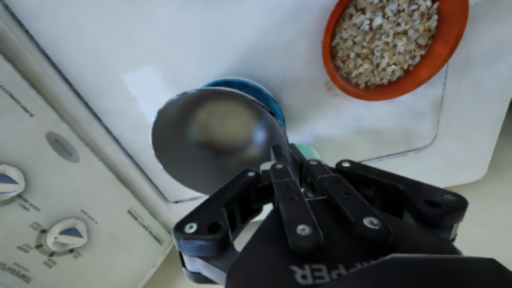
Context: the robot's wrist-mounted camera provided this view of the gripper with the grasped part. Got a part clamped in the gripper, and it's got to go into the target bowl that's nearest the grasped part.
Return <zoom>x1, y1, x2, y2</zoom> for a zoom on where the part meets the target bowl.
<zoom>80, 0, 290, 210</zoom>
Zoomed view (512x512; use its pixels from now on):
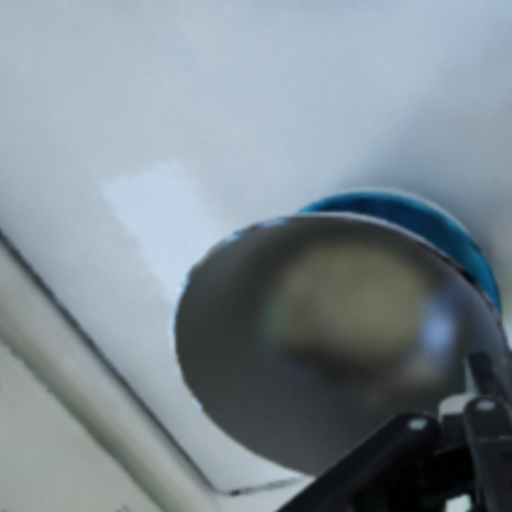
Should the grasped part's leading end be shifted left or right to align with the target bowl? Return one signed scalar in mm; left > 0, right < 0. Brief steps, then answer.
Leading end at (358, 309), target bowl at (378, 315)
Gap along the axis ≈ 4.2 mm
Pushed straight in, it lands at (360, 304)
Its miss has a component of 20.4 px left
Scale that way ≈ 2.25 px/mm
Offset = 20.4 / 2.25 = 9.1 mm
Answer: -9.1
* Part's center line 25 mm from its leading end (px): (350, 339)
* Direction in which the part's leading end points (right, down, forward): [0.02, -0.55, 0.83]
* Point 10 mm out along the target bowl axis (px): (375, 326)
